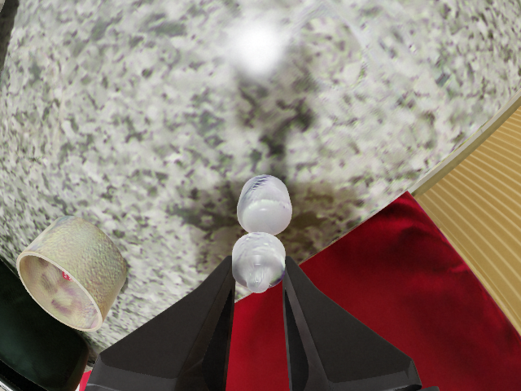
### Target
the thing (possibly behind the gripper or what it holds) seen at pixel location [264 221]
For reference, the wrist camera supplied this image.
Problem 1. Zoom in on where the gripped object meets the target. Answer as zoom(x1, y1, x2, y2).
zoom(180, 170, 320, 310)
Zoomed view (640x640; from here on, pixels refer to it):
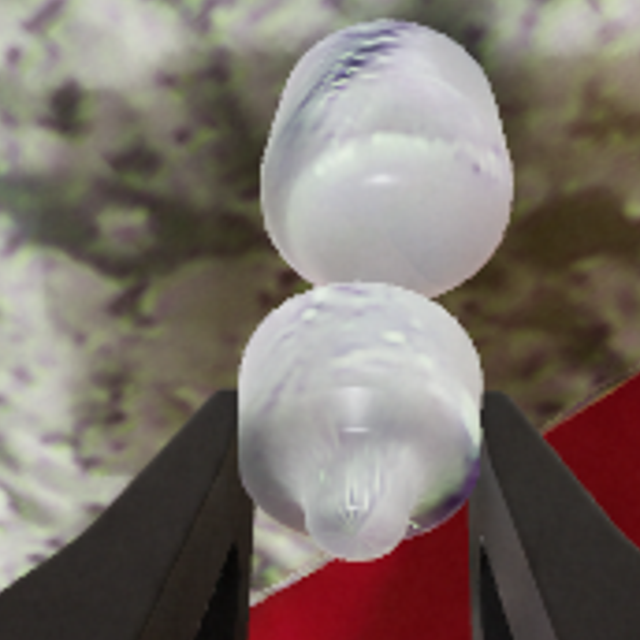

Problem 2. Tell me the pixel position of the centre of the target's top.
x=385, y=235

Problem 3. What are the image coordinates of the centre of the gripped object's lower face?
x=361, y=372

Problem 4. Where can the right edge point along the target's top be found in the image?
x=463, y=238

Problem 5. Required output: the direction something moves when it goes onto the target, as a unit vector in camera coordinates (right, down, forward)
[0.02, -0.44, 0.90]

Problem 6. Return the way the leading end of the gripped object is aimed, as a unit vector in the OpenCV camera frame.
[0.01, -0.48, 0.88]

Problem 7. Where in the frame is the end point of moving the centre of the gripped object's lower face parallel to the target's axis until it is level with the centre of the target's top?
x=366, y=249

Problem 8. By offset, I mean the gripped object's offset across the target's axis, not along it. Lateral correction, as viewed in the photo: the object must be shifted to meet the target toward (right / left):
Right

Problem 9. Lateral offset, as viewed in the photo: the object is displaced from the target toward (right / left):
Left

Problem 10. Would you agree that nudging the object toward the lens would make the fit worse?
No

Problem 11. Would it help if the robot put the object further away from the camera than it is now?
No
